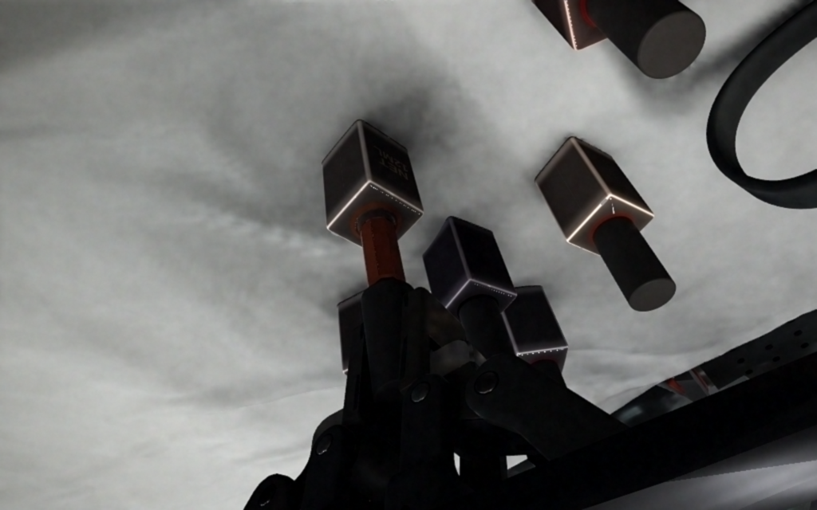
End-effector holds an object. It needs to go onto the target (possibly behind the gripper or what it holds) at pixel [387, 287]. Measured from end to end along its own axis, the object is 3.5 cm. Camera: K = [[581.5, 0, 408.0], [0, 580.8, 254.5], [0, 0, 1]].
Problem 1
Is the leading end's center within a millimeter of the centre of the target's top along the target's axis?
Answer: No

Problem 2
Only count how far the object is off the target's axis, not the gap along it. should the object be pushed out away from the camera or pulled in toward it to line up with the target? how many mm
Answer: pushed out away from the camera, 2.9 mm

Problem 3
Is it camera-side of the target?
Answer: Yes.

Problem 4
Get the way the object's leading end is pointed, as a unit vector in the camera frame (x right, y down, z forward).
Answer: [-0.15, -0.70, 0.70]

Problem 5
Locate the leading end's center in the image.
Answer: (388, 297)

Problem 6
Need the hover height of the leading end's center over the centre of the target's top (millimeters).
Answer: 7.1 mm

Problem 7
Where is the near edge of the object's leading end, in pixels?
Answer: (385, 279)

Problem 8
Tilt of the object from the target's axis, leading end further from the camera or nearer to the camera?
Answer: Nearer

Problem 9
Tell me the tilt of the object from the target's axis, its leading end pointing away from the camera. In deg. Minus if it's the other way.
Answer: -2.7

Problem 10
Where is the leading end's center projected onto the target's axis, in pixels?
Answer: (389, 303)

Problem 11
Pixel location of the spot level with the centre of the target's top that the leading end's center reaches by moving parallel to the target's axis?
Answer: (385, 281)
